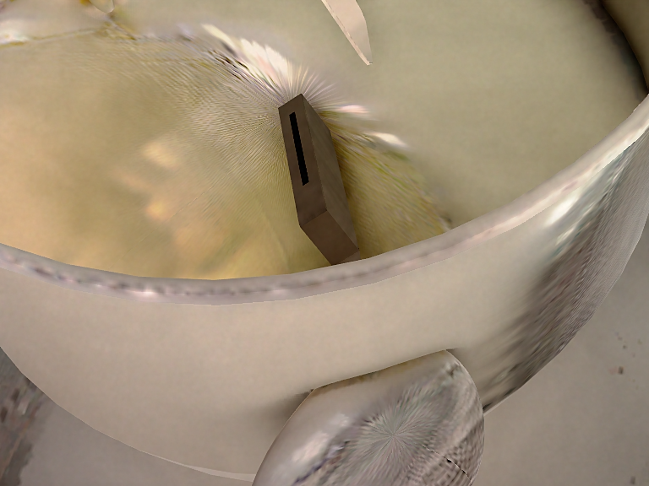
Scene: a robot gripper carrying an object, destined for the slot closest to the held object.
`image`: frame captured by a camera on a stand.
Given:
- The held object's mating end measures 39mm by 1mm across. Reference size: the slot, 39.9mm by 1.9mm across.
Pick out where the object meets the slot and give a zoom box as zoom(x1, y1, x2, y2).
zoom(280, 0, 600, 320)
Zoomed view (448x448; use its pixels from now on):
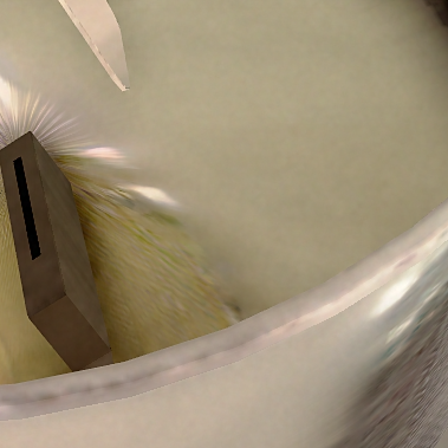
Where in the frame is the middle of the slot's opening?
[26, 205]
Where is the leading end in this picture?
[123, 59]
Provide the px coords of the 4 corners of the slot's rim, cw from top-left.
[13, 161], [20, 156], [40, 254], [32, 260]
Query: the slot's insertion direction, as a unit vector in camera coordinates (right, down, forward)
[0.54, 0.67, 0.51]
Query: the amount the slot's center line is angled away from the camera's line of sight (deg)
63.3
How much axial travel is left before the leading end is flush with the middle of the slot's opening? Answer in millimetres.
8.2 mm
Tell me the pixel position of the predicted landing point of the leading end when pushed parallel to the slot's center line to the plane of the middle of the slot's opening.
[145, 90]
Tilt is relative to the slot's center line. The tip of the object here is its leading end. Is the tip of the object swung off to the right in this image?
No.
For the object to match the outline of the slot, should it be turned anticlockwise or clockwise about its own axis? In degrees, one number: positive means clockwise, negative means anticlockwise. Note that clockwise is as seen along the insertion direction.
-3.2
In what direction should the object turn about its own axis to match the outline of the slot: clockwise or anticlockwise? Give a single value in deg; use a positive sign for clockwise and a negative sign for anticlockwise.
-3.2
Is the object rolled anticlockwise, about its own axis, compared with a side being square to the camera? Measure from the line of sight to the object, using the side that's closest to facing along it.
no
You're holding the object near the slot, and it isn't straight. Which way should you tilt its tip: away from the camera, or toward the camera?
away
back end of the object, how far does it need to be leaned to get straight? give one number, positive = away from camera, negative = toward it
-2.1°
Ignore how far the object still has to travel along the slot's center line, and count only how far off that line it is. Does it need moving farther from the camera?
No.
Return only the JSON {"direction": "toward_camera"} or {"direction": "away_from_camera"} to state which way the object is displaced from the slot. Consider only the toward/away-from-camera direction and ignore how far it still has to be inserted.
{"direction": "away_from_camera"}
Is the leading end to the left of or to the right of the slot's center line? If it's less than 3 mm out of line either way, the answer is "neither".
right
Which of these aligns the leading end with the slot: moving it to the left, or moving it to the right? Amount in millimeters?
32.4 mm left
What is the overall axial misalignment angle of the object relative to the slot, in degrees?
2.6
